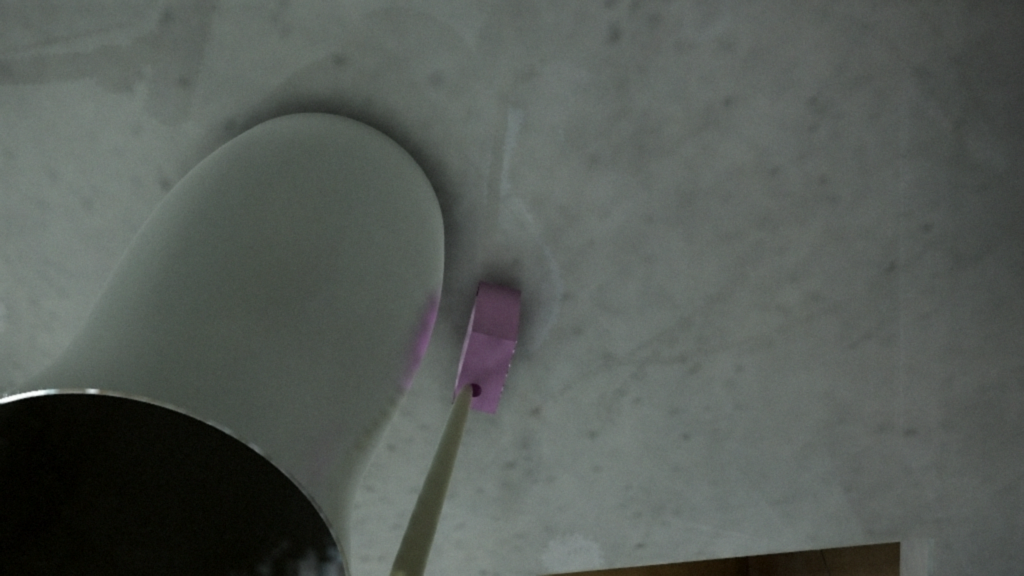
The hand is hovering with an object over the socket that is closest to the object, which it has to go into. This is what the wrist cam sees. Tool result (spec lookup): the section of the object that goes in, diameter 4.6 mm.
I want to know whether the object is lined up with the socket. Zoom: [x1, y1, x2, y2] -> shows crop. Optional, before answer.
[400, 350, 510, 460]
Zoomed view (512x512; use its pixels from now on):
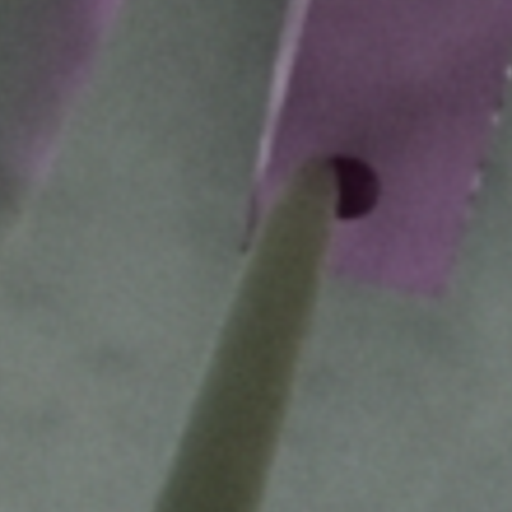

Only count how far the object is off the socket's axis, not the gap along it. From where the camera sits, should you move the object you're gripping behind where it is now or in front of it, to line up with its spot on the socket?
Behind

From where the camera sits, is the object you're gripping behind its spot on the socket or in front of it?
In front

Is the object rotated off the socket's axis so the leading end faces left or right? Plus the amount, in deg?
Right, 3 degrees

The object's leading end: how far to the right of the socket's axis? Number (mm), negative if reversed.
-1.9

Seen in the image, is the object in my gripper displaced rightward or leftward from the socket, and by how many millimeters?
Leftward, 1.9 mm

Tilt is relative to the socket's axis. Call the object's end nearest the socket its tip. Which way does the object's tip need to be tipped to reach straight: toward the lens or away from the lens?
Toward the lens, by 17°.

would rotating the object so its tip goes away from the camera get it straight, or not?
no
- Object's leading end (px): (317, 169)
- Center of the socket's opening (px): (342, 187)
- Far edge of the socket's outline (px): (337, 219)
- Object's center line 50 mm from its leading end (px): (235, 417)
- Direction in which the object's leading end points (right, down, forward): [0.05, -0.18, 0.98]
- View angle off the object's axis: 17 degrees
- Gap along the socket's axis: 1.9 mm
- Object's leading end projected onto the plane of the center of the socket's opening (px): (319, 154)
